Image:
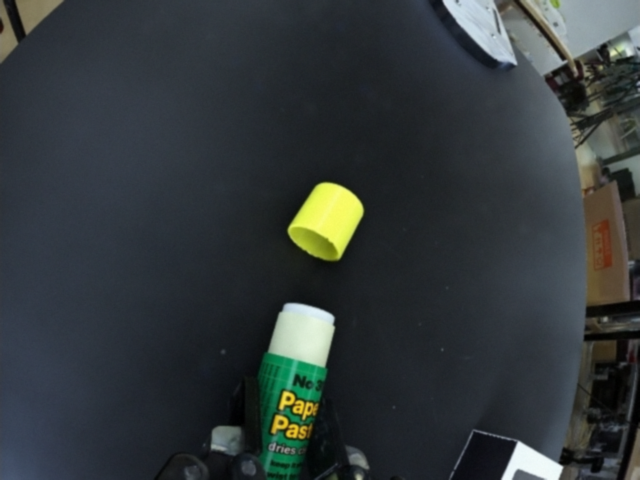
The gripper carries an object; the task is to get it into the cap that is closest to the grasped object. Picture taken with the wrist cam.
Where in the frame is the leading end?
(309, 311)

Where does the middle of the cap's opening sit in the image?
(313, 244)

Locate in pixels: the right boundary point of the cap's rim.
(337, 257)

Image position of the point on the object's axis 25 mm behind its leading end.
(295, 361)

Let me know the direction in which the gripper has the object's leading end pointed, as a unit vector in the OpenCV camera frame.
[0.24, -0.88, 0.41]

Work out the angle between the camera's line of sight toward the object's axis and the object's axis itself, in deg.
78

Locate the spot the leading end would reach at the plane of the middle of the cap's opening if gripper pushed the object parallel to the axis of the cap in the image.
(338, 258)

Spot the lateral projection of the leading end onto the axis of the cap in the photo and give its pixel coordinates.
(282, 296)

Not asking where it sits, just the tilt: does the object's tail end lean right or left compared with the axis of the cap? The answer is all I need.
right

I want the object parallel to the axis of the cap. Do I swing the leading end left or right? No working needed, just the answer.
right

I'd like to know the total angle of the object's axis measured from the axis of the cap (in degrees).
14
